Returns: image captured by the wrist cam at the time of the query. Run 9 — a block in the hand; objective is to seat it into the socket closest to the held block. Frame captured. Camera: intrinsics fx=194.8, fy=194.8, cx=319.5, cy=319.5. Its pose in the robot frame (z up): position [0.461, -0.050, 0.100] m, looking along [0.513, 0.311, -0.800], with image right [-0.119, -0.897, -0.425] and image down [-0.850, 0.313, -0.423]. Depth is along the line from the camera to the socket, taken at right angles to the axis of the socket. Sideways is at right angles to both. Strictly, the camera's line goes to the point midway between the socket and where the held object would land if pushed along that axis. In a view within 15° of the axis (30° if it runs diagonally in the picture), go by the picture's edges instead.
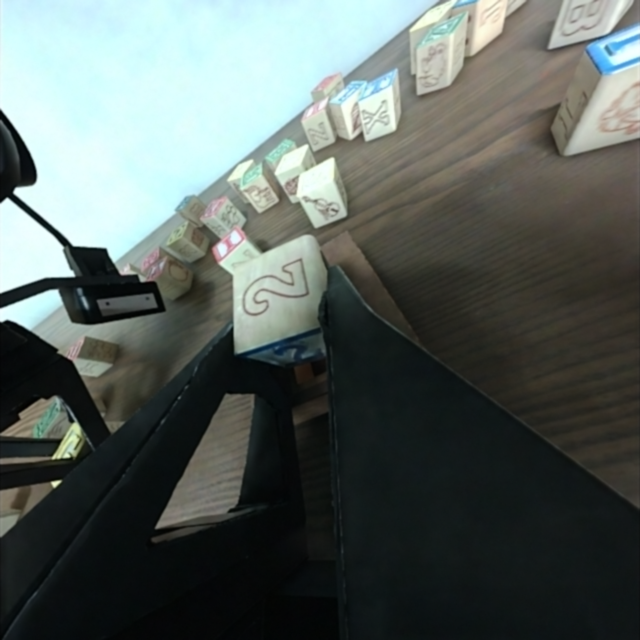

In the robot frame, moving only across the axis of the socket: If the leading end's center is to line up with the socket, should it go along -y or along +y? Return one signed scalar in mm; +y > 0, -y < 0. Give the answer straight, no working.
-2
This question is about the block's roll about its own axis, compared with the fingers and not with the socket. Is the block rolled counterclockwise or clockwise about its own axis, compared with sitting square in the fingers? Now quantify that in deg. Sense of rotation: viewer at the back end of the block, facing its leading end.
0°
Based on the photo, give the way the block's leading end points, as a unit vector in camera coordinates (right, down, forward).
[0.33, 0.34, 0.88]
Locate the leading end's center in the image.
(312, 324)
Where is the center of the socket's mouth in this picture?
(321, 333)
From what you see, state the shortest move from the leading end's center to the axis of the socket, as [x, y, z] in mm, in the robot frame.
[-3.3, -2.4, 0.0]
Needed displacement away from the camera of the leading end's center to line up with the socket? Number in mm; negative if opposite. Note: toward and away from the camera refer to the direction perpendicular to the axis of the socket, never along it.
-4
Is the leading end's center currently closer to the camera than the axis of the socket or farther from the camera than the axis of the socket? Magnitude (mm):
Farther, 4 mm
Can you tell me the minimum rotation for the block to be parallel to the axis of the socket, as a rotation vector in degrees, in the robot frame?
[-5, 7, 0]
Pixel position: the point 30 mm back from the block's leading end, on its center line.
(273, 290)
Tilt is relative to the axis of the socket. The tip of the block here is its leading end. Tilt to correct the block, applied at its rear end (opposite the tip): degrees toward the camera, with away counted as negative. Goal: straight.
-9°
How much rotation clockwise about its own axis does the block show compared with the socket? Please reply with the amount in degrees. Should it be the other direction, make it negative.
8
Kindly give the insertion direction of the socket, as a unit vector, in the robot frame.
[0.00, 0.00, -1.00]
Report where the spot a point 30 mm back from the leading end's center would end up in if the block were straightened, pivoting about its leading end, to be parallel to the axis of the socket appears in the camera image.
(265, 283)
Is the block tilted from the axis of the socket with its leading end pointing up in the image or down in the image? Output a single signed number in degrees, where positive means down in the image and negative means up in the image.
0
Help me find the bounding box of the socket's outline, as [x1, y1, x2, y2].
[283, 287, 372, 384]
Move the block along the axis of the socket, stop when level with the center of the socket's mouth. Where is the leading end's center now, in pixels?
(315, 327)
